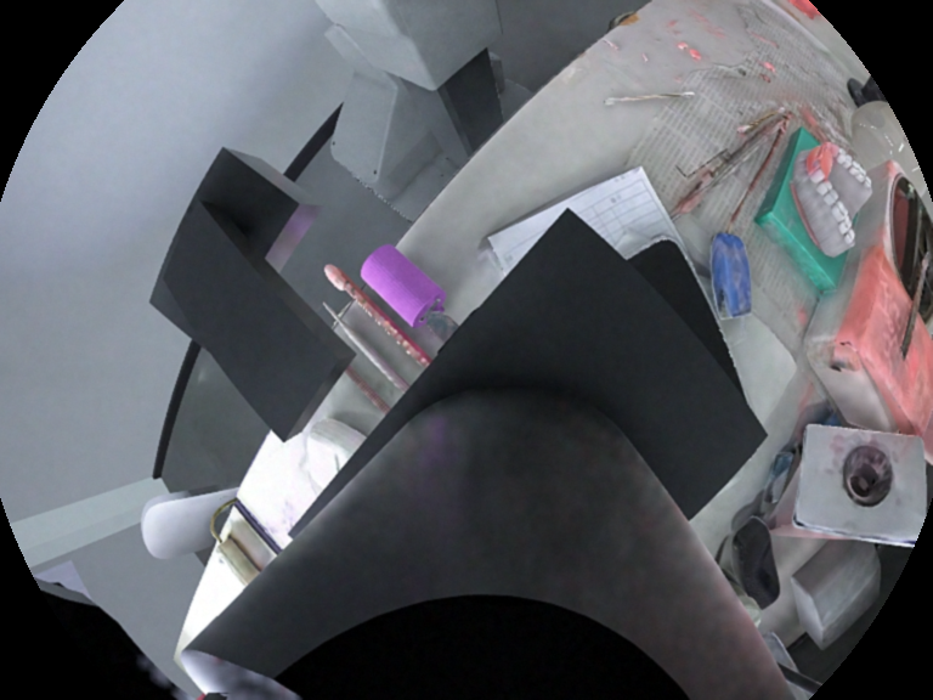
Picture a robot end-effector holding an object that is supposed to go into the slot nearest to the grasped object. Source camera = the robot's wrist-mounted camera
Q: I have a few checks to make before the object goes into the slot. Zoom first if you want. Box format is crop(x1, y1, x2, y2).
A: crop(380, 250, 510, 380)
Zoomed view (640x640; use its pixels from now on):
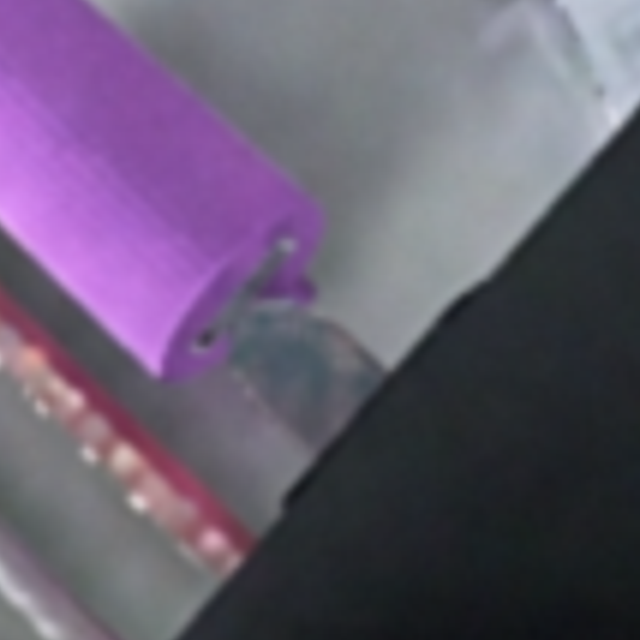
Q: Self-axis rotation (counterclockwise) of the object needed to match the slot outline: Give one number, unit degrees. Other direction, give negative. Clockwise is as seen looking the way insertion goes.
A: 9
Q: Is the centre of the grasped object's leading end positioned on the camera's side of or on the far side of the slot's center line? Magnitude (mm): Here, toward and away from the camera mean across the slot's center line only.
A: Hard to tell from this view: probably between 10 mm to the camera's side and 0 mm. A closer look or another angle would help.
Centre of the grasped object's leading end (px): [240, 312]
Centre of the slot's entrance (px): [244, 295]
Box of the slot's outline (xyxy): [192, 241, 295, 347]
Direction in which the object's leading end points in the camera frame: [-0.72, -0.68, 0.14]
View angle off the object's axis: 73 degrees
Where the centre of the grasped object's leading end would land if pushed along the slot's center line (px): [223, 297]
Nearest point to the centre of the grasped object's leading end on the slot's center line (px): [260, 311]
